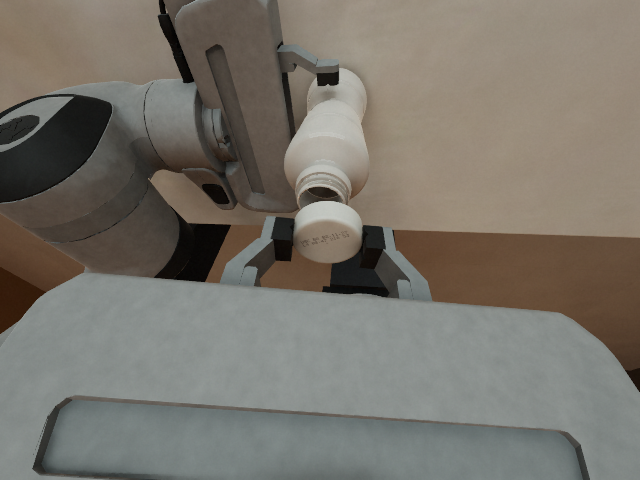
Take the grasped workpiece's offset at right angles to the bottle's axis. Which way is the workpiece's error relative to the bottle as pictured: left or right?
Right
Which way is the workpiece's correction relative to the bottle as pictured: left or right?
Left
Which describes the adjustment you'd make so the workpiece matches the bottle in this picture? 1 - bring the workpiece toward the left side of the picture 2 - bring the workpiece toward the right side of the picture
1
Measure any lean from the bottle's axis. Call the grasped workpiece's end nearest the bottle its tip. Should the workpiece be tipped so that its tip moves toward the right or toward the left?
Its tip should move toward the right.
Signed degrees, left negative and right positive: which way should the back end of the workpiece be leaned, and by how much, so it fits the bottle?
-3.1°
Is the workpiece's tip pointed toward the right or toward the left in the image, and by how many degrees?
Toward the left, 3.1°
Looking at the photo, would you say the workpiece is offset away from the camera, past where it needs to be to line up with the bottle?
No
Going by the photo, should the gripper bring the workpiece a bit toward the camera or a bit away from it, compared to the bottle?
A bit away from the camera, 11.3 mm.
